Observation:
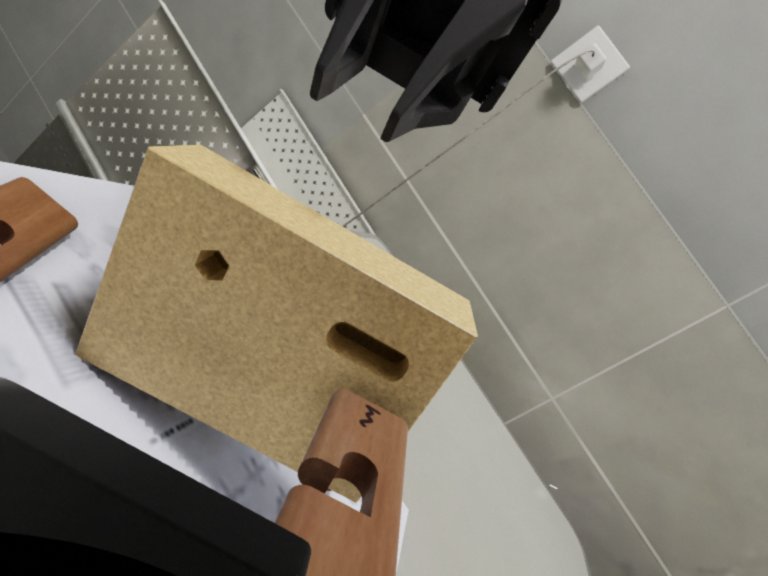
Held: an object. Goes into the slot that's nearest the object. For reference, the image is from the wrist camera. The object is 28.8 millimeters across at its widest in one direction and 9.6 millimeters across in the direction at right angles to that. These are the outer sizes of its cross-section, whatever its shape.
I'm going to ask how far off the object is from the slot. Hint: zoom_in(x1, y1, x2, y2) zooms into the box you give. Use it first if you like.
zoom_in(100, 136, 540, 576)
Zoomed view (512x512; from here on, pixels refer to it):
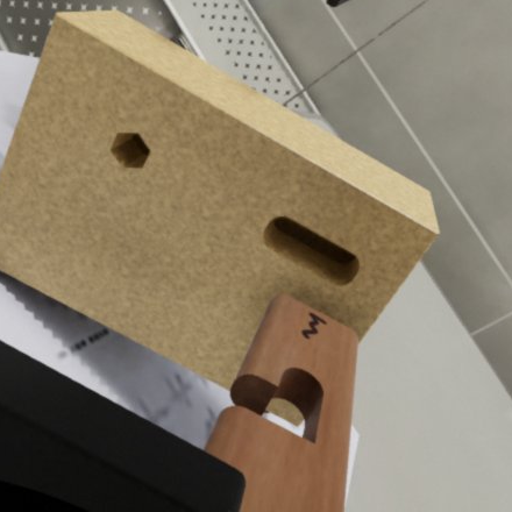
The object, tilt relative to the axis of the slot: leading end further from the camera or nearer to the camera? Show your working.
If it were straight, the object would be seen about 36° from end-on
It's seen about 30° from end-on
Its tail end leans 36 - 30 = 6° nearer to the camera, so its leading end points further from the camera
Answer: further
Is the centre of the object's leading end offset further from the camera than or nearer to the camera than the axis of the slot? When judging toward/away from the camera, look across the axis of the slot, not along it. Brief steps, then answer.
Leading end at (313, 325), slot at (311, 251)
Gap along the axis ≈ 13.7 mm
Pushed straight in, it lands at (318, 300)
Its miss has a component of 45.2 px further from the camera
Scale that way ≈ 2.78 px/mm
Offset = 45.2 / 2.78 = 16.3 mm
Answer: further
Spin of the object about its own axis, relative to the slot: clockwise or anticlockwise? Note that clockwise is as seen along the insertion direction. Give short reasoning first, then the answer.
Across its leading end, its midline runs from (269, 302) to (355, 347)
Matched to the slot, that would run from (270, 300) to (354, 349)
So it's rolled about 3° anticlockwise
Answer: anticlockwise
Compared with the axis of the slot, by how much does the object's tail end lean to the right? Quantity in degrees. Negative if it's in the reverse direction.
-1
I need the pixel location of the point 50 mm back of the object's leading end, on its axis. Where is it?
(280, 449)
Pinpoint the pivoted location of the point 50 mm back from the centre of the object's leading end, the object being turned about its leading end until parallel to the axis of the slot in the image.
(281, 469)
